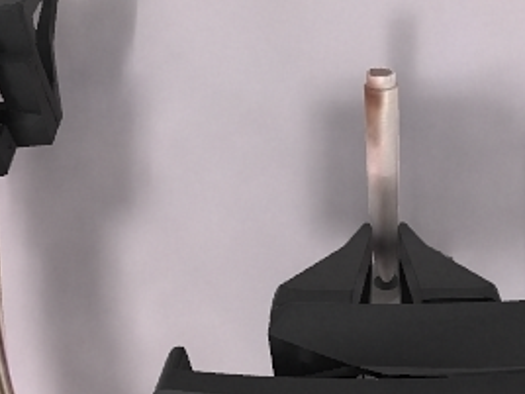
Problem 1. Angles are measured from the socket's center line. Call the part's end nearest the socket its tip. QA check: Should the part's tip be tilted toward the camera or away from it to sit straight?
The tip should be tilted 1.9° toward the camera.

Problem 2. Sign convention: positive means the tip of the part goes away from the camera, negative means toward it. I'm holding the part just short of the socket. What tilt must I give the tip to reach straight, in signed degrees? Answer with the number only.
-1.9

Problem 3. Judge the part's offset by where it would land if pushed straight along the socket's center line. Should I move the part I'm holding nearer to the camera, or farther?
I should move it farther.
